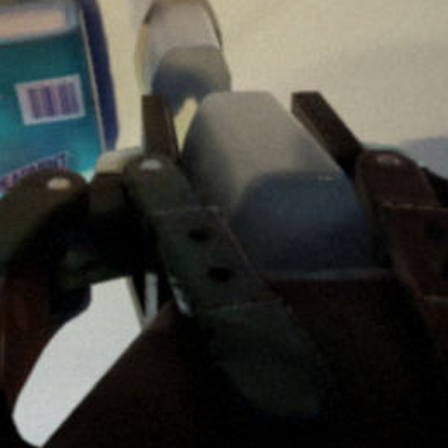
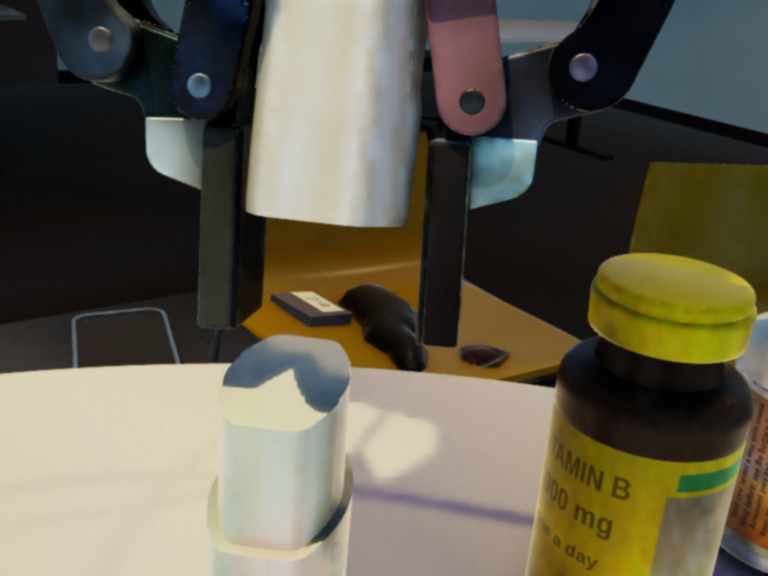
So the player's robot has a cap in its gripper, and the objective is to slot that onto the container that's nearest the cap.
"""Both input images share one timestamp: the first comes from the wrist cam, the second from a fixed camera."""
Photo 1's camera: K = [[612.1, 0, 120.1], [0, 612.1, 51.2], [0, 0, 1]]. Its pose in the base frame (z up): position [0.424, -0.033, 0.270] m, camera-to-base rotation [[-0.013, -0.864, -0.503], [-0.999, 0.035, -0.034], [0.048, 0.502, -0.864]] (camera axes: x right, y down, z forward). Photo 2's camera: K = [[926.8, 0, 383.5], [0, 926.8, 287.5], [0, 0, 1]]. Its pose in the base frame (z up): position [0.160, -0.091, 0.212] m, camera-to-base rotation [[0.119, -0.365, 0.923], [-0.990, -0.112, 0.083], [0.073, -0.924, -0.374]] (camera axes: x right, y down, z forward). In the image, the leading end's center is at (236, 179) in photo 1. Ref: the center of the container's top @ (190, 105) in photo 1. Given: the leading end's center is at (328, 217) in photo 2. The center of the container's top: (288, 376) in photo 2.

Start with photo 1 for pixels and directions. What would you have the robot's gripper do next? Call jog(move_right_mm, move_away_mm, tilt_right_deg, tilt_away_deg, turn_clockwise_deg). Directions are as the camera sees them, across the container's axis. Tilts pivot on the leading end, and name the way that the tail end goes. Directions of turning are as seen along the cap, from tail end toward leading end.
jog(-6.3, -0.4, -5, 15, 0)

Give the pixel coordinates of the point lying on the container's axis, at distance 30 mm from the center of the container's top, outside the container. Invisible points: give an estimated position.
(208, 175)

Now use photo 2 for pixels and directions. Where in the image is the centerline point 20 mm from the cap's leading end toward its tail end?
(339, 108)

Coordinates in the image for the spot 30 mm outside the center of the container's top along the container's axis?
(293, 233)

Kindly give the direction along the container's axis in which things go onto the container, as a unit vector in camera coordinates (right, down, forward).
[-0.07, 0.92, 0.37]

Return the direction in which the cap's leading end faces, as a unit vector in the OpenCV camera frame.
[-0.11, 0.99, 0.11]

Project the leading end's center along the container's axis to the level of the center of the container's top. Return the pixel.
(319, 377)

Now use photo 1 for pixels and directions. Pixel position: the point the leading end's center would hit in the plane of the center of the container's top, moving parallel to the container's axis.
(212, 100)
